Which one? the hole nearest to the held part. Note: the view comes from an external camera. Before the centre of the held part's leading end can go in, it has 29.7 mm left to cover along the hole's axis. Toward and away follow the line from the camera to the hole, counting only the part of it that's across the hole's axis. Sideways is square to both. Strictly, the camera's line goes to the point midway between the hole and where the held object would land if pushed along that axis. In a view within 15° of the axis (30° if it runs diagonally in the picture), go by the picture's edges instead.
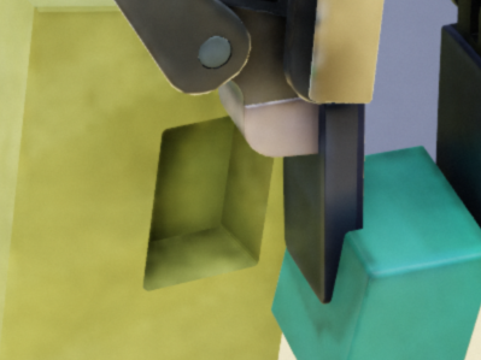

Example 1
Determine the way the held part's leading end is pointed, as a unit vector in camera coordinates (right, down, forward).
[-0.27, -0.55, 0.79]
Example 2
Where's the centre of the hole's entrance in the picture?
(211, 199)
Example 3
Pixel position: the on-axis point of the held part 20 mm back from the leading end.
(386, 294)
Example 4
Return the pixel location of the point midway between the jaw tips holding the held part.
(401, 258)
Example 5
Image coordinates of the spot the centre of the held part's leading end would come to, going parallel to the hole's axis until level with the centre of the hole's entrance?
(274, 163)
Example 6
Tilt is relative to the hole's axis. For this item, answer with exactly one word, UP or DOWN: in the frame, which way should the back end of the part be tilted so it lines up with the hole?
UP
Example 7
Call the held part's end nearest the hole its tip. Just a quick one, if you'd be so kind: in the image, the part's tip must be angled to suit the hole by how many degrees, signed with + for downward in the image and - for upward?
+10°
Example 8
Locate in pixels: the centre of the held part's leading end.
(345, 227)
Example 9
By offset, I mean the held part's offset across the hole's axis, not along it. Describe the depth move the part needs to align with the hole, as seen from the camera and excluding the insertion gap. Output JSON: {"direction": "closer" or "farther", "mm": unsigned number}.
{"direction": "closer", "mm": 4.5}
